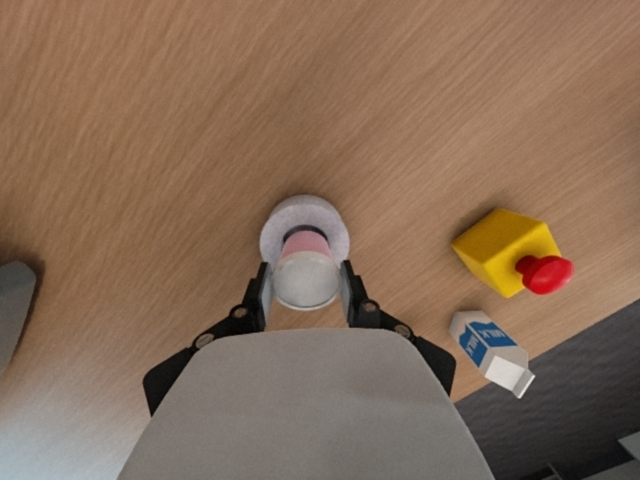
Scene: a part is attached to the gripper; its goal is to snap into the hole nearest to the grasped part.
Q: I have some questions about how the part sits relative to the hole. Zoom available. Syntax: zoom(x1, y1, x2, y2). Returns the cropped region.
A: zoom(260, 180, 360, 280)
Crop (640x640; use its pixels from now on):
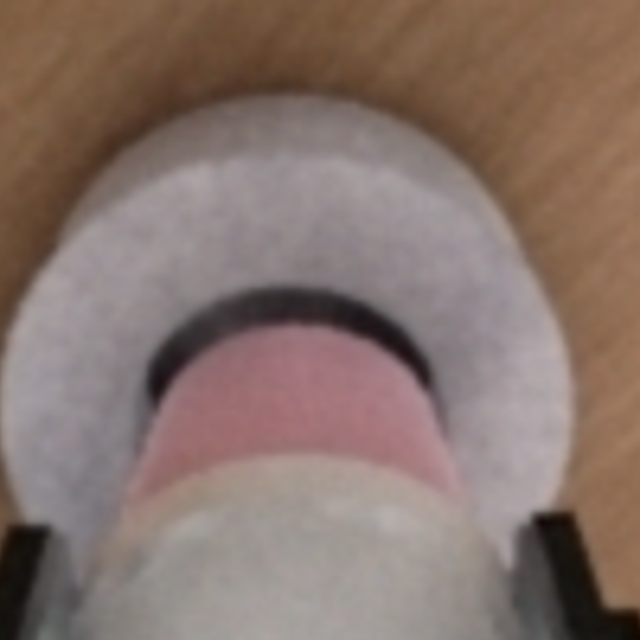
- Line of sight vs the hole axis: 26°
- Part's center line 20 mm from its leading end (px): (296, 529)
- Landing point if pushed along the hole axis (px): (296, 432)
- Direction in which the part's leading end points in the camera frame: [-0.06, -0.52, 0.85]
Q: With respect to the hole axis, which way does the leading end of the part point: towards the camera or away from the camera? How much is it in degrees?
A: 7° towards
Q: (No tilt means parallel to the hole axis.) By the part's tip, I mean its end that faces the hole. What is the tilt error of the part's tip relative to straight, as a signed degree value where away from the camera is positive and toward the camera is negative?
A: -7°
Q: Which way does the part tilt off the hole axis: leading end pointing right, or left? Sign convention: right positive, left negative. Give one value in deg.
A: 0
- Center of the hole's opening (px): (289, 432)
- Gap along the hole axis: 6.2 mm
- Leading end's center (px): (296, 449)
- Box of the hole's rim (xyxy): [131, 284, 446, 567]
